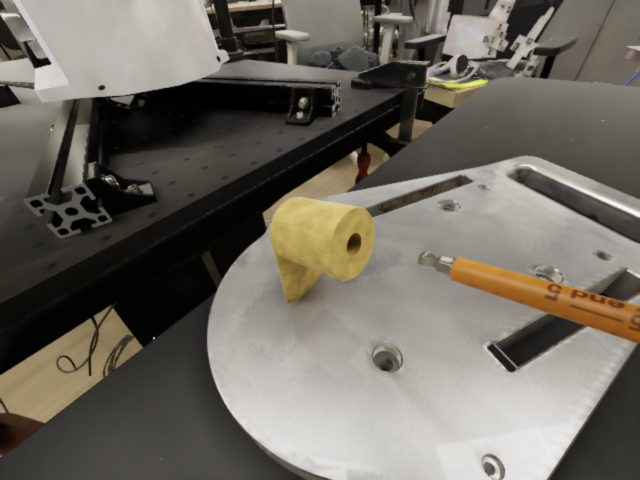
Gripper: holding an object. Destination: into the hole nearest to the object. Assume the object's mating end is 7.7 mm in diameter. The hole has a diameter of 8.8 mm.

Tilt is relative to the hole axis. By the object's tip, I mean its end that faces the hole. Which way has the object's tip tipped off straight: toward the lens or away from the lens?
Away from the lens, by 5°.
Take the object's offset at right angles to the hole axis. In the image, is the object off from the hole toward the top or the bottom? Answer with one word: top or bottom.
top
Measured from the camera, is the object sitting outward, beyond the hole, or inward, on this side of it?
Outward
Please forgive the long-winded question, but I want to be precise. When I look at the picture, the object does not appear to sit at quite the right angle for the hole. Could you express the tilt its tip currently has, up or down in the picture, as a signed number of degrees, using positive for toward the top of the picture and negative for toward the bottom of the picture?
+2°
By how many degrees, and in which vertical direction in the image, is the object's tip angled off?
2° up
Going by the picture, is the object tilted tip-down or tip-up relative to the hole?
tip-up
